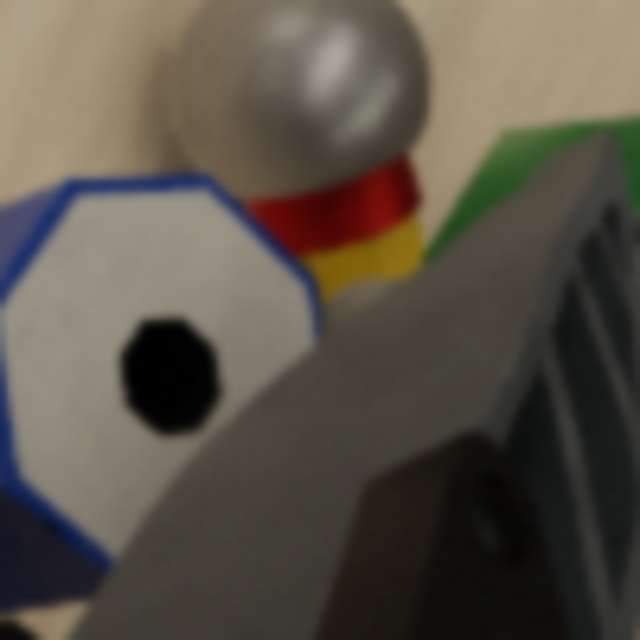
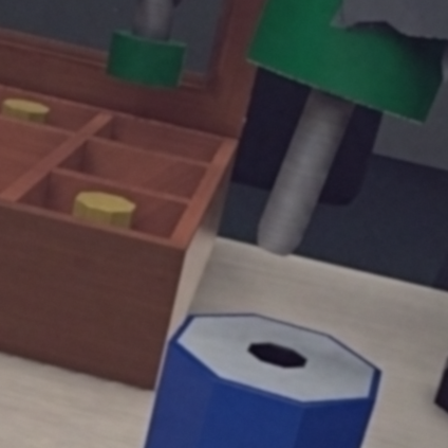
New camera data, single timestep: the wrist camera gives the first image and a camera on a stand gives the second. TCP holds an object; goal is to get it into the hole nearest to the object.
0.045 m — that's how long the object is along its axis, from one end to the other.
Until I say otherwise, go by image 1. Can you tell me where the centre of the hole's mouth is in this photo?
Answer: [171, 376]
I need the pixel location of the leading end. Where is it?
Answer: [343, 324]
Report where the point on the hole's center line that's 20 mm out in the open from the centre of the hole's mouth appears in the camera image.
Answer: [308, 340]
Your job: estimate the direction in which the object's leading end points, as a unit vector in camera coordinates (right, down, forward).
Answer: [-0.67, 0.07, 0.74]
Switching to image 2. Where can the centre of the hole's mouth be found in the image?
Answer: [277, 355]
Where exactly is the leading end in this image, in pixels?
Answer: [272, 250]
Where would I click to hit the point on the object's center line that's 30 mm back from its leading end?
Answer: [340, 79]
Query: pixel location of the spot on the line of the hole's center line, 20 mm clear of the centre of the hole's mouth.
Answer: [307, 246]
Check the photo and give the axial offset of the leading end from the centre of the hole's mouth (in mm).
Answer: 16.6 mm
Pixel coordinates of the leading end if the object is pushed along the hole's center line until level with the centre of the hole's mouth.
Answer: [249, 339]
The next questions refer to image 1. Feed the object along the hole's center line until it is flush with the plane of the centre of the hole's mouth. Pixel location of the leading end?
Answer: [230, 354]
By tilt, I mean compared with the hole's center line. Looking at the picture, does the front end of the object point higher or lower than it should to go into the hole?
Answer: higher
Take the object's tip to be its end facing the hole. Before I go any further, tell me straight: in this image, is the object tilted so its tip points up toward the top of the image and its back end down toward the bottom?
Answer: Yes
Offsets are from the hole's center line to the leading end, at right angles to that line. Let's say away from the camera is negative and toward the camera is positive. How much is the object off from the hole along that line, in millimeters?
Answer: -6.8 mm
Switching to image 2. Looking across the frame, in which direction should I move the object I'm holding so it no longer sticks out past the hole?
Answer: To the right.
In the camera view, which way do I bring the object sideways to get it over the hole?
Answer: To the right
